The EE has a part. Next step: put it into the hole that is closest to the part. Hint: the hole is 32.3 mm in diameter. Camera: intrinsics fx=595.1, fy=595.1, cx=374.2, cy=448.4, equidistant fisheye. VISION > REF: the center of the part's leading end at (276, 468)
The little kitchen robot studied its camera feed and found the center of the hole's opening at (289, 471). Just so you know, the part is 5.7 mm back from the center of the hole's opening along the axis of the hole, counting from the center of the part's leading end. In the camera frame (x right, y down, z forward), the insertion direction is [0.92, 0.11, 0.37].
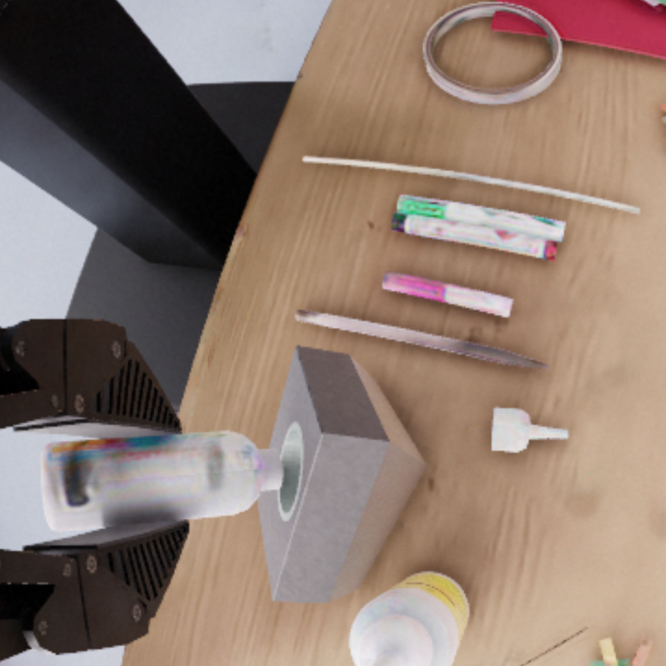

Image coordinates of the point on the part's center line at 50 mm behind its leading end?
(145, 479)
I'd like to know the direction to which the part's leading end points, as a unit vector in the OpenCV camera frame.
[0.88, -0.07, 0.47]
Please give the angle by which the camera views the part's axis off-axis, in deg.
72°
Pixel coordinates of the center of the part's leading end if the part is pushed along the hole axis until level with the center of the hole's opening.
(290, 470)
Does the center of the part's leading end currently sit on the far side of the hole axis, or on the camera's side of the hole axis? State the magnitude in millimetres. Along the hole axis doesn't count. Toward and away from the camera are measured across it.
Can't tell exactly from this view: probably between 9.0 mm to the camera's side and 4.0 mm to the far side. I'd look again from closer, or from another side.
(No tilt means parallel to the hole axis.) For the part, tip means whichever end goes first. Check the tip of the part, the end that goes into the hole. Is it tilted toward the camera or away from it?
Away from it
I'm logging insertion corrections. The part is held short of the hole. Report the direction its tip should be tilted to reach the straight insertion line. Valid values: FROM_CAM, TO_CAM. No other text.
TO_CAM
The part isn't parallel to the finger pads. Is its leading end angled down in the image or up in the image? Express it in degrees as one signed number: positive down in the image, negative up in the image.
0
